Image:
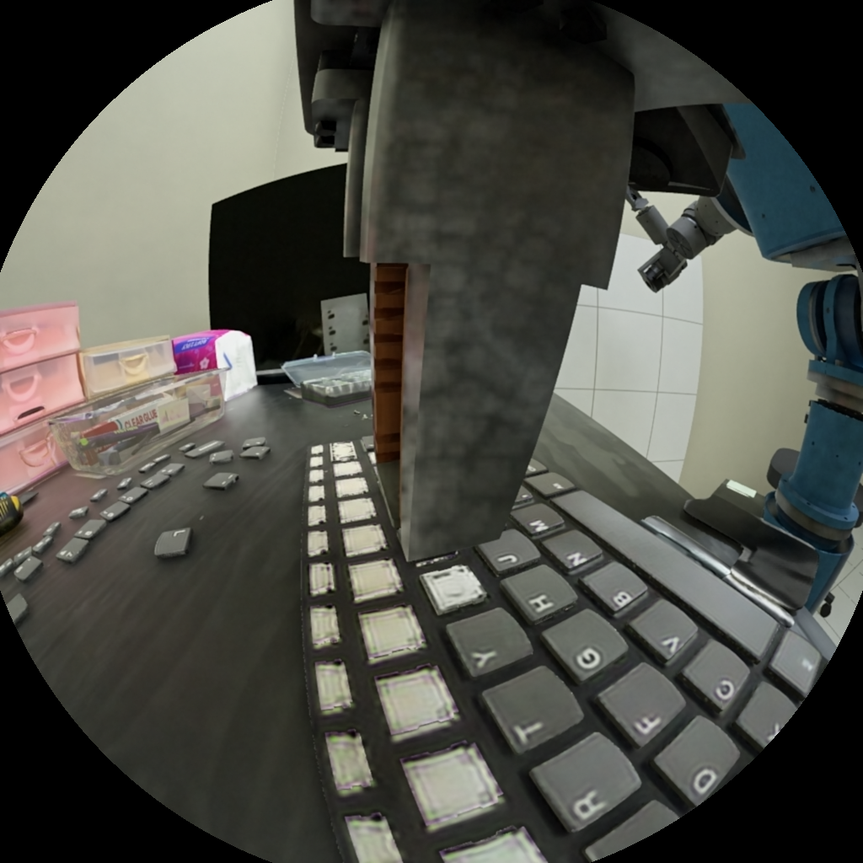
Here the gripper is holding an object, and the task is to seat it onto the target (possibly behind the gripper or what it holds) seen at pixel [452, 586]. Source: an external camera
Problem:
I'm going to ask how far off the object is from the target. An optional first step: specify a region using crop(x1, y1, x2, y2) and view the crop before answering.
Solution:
crop(250, 390, 610, 750)
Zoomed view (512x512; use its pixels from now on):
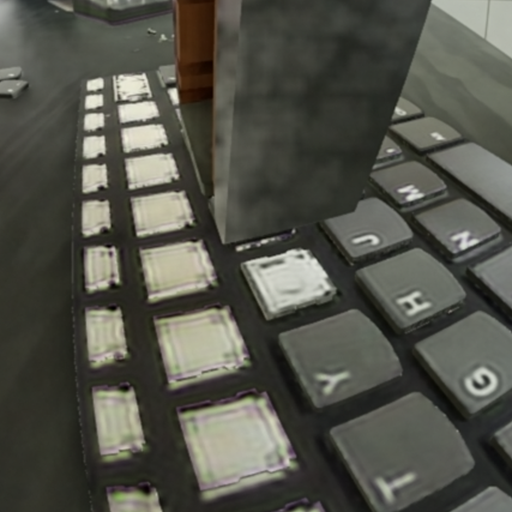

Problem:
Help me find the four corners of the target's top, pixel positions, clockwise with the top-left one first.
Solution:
(240, 263), (306, 246), (339, 293), (266, 316)

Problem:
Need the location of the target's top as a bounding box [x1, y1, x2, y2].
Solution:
[240, 246, 339, 316]

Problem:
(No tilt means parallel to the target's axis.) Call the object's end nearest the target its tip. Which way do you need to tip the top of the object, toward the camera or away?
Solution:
away

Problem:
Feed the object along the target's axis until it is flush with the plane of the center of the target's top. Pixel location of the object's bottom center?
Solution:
(256, 310)

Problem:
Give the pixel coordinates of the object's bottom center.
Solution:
(249, 140)

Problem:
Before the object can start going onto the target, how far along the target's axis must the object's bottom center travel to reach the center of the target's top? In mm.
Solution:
33.0 mm

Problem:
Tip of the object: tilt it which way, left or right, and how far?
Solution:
4.5° to the right

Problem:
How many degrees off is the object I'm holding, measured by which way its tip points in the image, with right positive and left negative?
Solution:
-4.5°

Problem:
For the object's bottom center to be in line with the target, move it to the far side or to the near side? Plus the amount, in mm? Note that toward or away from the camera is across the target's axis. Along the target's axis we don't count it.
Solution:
7.6 mm to the far side

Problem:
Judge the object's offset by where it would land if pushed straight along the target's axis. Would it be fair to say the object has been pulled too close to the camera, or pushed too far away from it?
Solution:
pulled

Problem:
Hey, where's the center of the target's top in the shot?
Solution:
(288, 278)

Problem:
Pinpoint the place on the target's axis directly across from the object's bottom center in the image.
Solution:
(290, 114)

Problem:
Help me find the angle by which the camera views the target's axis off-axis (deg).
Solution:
43.7

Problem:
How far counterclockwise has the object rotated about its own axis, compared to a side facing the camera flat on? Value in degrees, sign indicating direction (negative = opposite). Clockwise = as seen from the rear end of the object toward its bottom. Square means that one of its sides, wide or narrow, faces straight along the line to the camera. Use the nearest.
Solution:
+19.0

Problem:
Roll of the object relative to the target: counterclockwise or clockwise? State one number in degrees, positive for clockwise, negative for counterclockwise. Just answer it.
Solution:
+1.3

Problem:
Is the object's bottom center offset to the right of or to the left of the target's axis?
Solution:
Left

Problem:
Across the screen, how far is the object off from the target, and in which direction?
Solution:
5.5 mm to the left

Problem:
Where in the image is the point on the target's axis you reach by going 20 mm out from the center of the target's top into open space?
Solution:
(289, 189)
